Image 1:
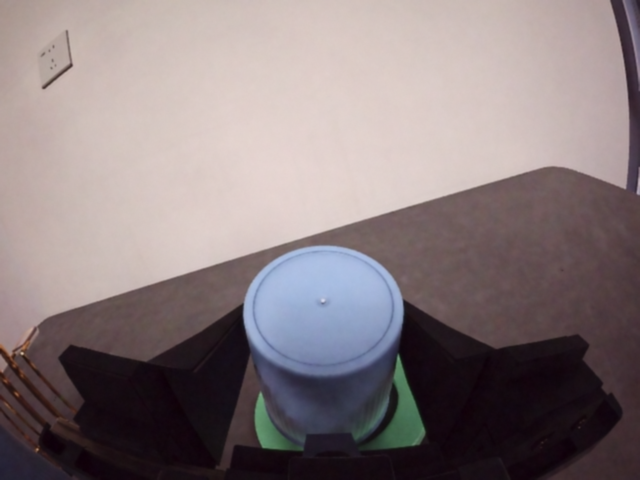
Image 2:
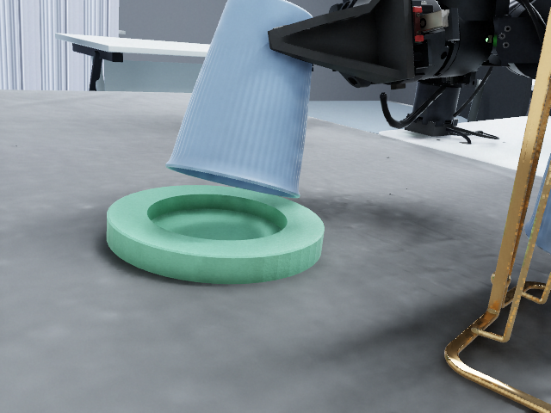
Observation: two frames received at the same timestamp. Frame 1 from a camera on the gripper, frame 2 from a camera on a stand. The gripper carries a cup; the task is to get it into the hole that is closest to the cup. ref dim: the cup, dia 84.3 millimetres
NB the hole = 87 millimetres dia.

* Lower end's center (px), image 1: (326, 391)
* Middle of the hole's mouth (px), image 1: (338, 398)
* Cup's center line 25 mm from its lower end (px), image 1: (325, 379)
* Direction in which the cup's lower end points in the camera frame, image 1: [0.03, 0.75, 0.66]
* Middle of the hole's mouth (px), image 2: (218, 214)
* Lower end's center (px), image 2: (232, 183)
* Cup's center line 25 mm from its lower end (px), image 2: (241, 143)
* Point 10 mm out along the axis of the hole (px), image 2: (219, 199)
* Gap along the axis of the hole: 21.2 mm
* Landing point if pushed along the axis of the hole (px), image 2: (230, 216)
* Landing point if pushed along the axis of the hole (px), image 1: (333, 406)
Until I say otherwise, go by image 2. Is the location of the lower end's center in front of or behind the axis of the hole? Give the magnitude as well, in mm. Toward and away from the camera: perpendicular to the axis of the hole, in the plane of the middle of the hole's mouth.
In front, 0.9 mm
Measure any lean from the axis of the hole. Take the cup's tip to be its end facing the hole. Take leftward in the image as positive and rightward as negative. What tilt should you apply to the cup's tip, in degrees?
-8.2°
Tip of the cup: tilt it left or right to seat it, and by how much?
Right by 8.2°
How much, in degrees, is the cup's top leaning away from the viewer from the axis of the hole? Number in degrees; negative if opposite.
18.6
